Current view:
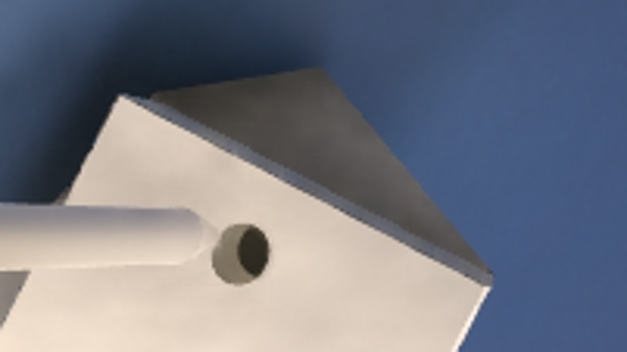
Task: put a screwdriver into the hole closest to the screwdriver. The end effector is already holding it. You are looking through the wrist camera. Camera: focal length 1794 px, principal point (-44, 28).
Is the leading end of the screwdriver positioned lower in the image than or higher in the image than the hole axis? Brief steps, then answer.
Leading end at (212, 235), hole at (240, 254)
Gap along the axis ≈ 6.8 mm
Pushed straight in, it lands at (222, 234)
Its miss has a component of 19.9 px up in the image
Scale that way ≈ 8.62 px/mm
Offset = 19.9 / 8.62 = 2.3 mm
Final answer: Higher
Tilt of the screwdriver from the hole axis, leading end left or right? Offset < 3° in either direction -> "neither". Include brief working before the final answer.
Leading end at (212, 235)
30 mm back along its center line: (99, 235)
If it were straight, that would be at (159, 242)
The difference has a component of 61.6 px left
At about 10.0 px/mm, that's 61.6 / 10.0 = 6.2 mm
Its rear end leans asin(6.2 / 30) = 12° that way, so its leading end points right
Final answer: Right
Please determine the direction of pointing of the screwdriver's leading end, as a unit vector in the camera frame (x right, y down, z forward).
[0.50, 0.10, 0.86]
